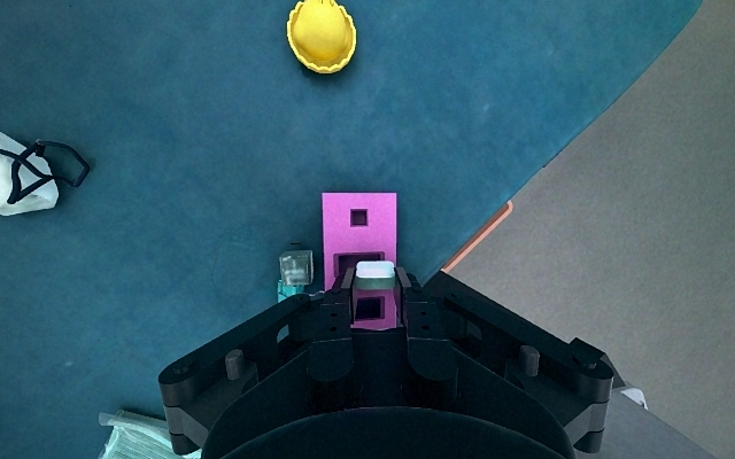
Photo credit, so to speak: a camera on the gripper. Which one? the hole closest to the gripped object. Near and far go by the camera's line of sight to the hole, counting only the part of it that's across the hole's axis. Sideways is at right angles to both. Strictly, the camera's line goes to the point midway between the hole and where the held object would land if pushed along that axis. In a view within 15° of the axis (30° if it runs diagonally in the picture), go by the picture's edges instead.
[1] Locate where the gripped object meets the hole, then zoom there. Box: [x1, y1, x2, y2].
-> [300, 210, 430, 340]
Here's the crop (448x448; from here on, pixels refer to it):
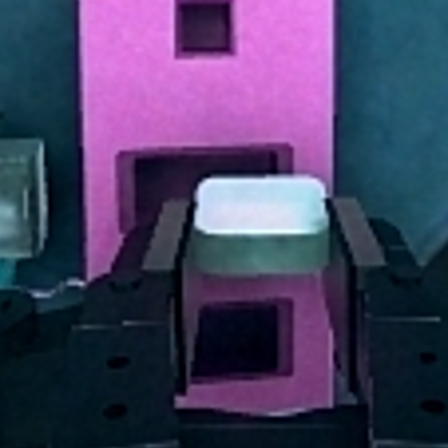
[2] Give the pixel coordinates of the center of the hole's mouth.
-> [207, 188]
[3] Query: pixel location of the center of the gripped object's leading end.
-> [260, 196]
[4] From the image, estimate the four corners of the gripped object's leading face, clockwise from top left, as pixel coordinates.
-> [199, 177], [320, 176], [320, 215], [201, 217]
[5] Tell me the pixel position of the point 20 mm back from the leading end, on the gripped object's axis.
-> [261, 248]
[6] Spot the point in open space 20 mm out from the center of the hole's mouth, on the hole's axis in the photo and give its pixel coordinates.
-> [218, 213]
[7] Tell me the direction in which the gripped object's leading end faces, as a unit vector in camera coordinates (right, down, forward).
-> [0.03, -0.33, 0.94]
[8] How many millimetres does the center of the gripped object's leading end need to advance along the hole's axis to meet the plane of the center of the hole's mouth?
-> Can't tell exactly from this far: probably 5 to 23 mm. A closer look would help.
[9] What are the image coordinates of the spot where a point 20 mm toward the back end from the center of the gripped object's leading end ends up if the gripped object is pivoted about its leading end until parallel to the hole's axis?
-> [279, 224]
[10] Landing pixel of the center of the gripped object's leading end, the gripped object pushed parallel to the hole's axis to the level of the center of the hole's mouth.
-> [254, 188]
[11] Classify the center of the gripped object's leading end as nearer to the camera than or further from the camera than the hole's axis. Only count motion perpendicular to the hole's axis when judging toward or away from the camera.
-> Further
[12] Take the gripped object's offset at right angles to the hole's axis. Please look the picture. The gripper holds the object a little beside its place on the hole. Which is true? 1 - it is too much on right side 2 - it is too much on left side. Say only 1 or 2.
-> 1
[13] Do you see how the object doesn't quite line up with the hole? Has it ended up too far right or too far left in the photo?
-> It's ended up too far right.
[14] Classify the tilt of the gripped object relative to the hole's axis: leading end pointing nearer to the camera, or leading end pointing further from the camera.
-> Nearer
